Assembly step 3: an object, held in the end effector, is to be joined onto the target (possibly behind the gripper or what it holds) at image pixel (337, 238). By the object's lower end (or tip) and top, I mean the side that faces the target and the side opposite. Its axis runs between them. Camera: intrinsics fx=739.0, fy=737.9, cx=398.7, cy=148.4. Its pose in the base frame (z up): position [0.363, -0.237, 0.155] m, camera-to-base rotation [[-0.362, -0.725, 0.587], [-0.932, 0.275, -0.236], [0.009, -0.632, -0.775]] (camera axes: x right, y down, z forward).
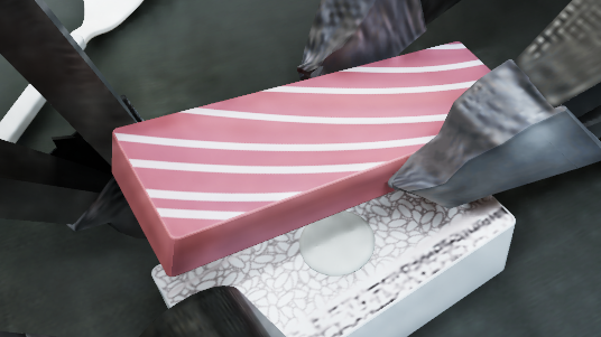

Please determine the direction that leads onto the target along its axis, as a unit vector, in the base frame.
[0.00, 0.00, -1.00]

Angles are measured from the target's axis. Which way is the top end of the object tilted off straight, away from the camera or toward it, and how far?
Away from the camera, 5 degrees

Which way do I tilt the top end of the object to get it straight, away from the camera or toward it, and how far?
Toward the camera, 5 degrees

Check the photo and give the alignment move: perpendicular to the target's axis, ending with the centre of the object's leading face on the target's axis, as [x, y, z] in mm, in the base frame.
[-4.1, 1.9, 0.0]

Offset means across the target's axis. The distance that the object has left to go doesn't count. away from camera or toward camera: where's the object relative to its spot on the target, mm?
away from camera, 4.4 mm

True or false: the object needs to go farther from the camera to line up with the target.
False

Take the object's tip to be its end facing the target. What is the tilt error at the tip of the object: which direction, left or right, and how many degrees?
Left, 13°

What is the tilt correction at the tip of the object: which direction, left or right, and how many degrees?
Right, 13°

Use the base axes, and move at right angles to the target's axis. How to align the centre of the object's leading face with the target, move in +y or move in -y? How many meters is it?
0.0019 m +y
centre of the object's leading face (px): (333, 156)
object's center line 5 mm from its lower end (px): (337, 137)
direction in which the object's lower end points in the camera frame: [-0.22, 0.70, 0.68]
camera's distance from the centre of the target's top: 15.6 cm
